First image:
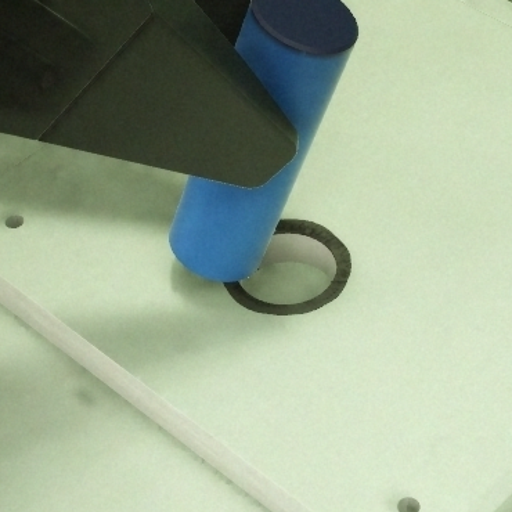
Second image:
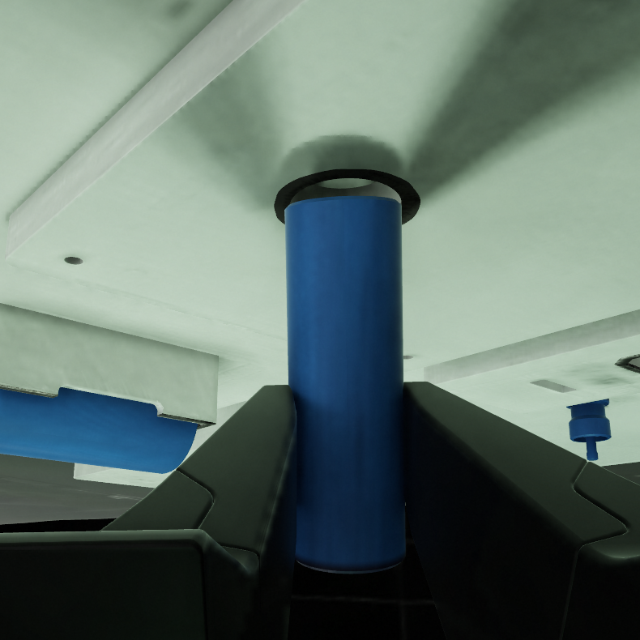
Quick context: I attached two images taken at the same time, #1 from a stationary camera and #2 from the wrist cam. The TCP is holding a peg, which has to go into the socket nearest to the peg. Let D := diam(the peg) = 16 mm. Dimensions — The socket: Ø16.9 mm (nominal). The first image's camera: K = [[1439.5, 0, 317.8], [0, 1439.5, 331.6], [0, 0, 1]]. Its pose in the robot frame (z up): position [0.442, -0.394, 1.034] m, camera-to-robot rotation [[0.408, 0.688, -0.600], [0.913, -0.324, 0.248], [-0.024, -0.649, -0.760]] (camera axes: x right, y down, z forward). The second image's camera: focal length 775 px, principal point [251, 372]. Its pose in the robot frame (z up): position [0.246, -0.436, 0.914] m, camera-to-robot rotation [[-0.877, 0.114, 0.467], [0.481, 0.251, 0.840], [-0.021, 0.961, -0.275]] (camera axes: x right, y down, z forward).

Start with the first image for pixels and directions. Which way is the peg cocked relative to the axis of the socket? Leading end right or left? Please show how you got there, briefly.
Leading end at [214, 247]
30 mm back along its center line: [267, 114]
If it were straight, that would be at [199, 108]
The difference has a component of 67.4 px right
At about 6.65 px/mm, that's 67.4 / 6.65 = 10.1 mm
Its tail end leans asin(10.1 / 30) = 20° that way, so its leading end points left
=> left
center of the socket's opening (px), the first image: [285, 266]
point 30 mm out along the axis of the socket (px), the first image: [277, 133]
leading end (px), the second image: [342, 204]
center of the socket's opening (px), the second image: [344, 206]
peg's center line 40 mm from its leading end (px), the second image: [347, 491]
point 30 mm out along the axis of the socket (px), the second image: [347, 395]
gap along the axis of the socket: 5.8 mm
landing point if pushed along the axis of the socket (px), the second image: [342, 167]
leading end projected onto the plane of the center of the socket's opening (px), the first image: [217, 271]
